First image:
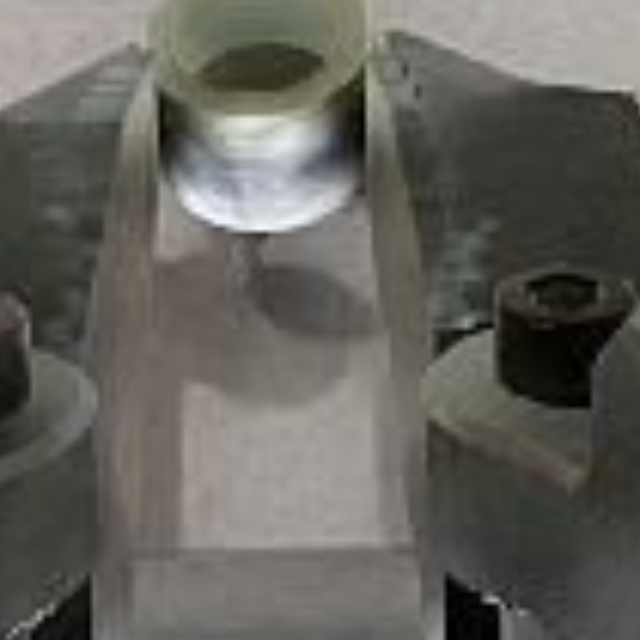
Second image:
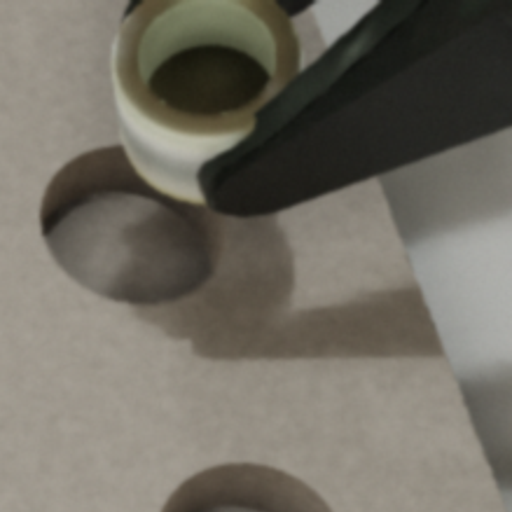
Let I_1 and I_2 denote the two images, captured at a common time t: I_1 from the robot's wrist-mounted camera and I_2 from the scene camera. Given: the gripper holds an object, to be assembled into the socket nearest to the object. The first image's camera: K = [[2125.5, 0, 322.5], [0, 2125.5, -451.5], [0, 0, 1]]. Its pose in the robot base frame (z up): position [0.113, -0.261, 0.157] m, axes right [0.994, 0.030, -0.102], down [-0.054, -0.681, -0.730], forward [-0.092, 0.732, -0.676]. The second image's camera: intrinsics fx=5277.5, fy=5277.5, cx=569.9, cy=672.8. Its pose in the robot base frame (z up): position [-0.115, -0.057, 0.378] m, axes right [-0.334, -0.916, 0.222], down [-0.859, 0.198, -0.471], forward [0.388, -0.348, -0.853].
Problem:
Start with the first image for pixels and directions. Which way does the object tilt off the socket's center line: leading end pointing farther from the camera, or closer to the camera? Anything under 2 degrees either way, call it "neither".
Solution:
closer
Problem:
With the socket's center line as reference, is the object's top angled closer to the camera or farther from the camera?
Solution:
farther
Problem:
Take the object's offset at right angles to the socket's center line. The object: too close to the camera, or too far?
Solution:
Too close
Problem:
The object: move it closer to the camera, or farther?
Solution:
Farther
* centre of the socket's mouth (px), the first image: [339, 240]
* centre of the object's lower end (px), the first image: [270, 159]
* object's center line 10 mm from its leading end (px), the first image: [258, 49]
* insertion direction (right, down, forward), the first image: [0.10, 0.73, 0.68]
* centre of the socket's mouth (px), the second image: [133, 224]
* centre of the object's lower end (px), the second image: [212, 137]
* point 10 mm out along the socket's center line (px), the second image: [152, 156]
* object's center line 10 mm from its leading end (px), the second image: [208, 68]
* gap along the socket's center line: 16.3 mm
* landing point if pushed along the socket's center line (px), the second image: [180, 247]
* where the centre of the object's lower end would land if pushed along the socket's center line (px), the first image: [297, 281]
